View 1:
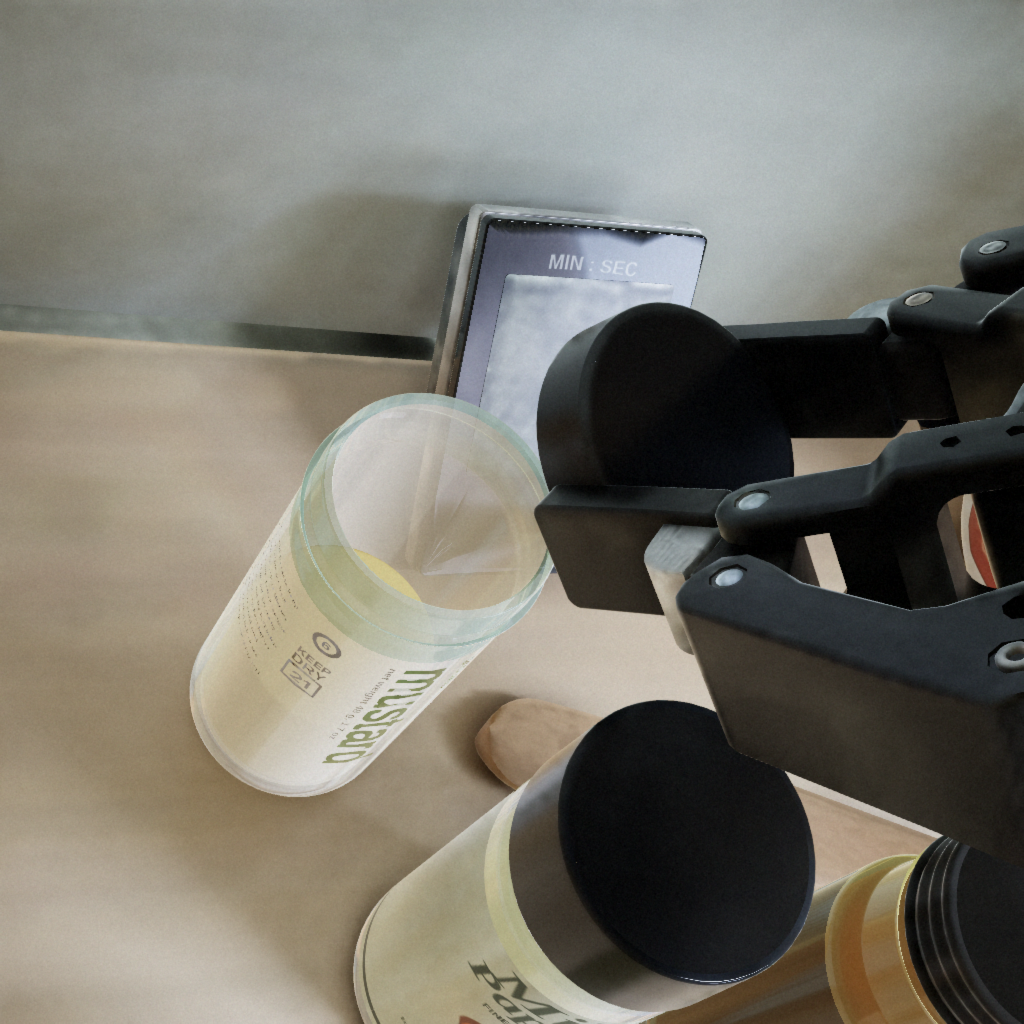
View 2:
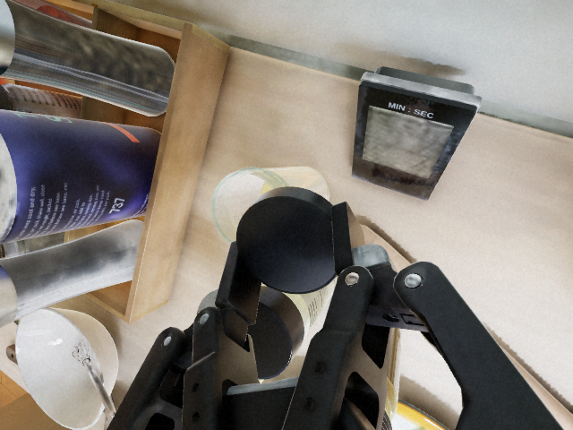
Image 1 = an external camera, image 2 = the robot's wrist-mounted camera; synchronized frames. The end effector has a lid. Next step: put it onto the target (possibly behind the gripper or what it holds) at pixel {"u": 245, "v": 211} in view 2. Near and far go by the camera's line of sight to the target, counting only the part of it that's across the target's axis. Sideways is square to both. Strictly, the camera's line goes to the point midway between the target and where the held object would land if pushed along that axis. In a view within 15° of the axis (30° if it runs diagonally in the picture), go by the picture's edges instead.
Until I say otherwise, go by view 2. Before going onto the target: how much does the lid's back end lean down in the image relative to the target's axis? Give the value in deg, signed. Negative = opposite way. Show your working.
Leading end at (294, 236)
10 mm back along its center line: (289, 246)
If it were straight, that would be at (286, 241)
The difference has a component of 6.1 px down in the image
At about 2.2 px/mm, that's 6.1 / 2.2 = 2.8 mm
Its back end leans asin(2.8 / 10) = 16° that way, so its leading end points up in the image
Final answer: 16

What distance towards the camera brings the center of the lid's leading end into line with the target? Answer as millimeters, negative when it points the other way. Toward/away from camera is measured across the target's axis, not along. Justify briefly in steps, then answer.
View 2: leading end at (294, 236), target at (245, 211)
View 1: leading end at (648, 455), target at (445, 501)
Let g be the gap along the axis, d the offset away from view 2's camera, and s the offset downward in view 2
s ≈ 21.6 mm
In view 2 it looks -18.9 mm out along the axis: 0.51 g + 0.86 d - 0.1 s = -18.9
In view 1 it looks 29.3 mm out along the axis: 0.58 g - 0.81 d - 0.06 s = 29.3
Solving: g = 14.0 mm, d = -27.8 mm
Final answer: -27.8

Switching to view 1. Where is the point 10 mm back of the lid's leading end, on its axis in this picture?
(684, 439)

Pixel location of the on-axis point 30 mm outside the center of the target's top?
(511, 417)

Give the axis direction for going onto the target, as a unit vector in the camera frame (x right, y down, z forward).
[-0.39, 0.45, 0.80]

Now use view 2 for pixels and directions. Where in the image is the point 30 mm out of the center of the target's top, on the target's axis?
(214, 220)

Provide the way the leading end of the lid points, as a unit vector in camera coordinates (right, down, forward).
[0.25, -0.41, 0.88]

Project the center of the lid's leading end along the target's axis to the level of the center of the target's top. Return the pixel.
(303, 230)

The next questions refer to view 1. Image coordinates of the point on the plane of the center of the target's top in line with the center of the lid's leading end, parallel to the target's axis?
(614, 490)
